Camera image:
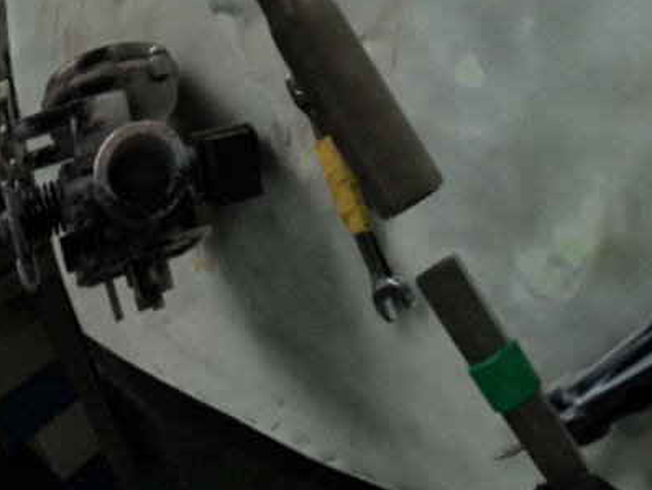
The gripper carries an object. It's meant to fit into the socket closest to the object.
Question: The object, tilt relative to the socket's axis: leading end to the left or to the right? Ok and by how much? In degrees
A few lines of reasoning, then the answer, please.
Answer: Leading end at (434, 264)
30 mm back along its center line: (523, 404)
If it were straight, that would be at (525, 403)
The difference has a component of 2.6 px to the left
At about 5.44 px/mm, that's 2.6 / 5.44 = 0.5 mm
Its back end leans asin(0.5 / 30) = 1° that way, so its leading end points to the right
Answer: Right, 1°
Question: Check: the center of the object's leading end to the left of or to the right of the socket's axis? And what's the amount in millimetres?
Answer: Left, 2.8 mm
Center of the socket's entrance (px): (414, 202)
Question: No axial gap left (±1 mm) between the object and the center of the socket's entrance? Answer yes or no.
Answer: No
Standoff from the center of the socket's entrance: 10.8 mm
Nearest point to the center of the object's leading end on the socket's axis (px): (449, 256)
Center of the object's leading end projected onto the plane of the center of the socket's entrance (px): (401, 213)
